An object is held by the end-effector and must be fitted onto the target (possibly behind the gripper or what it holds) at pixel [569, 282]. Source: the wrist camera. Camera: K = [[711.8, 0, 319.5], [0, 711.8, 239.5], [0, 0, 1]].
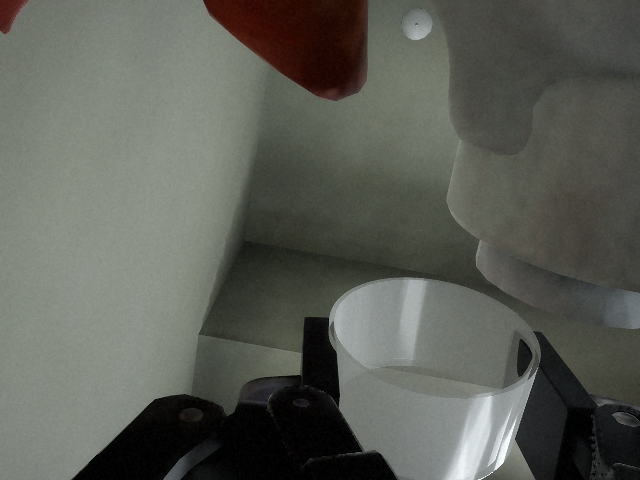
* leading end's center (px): [433, 329]
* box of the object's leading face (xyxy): [329, 276, 540, 397]
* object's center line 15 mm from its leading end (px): [423, 384]
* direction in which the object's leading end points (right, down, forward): [0.08, -0.89, -0.45]
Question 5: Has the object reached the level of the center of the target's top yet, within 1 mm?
no
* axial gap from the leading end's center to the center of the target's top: 15.8 mm
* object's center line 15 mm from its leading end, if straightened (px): [418, 387]
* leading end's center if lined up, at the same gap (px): [548, 347]
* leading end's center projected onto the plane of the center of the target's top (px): [449, 263]
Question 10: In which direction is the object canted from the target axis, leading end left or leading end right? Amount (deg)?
2.7 deg left
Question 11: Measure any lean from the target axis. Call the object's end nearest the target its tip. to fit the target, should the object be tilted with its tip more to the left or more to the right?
right
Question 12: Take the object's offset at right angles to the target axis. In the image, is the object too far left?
Yes
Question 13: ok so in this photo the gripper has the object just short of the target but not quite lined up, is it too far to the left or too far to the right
too far to the left
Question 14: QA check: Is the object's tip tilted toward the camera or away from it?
The tip is tilted 7.2° toward the camera.
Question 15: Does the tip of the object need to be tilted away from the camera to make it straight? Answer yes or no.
yes
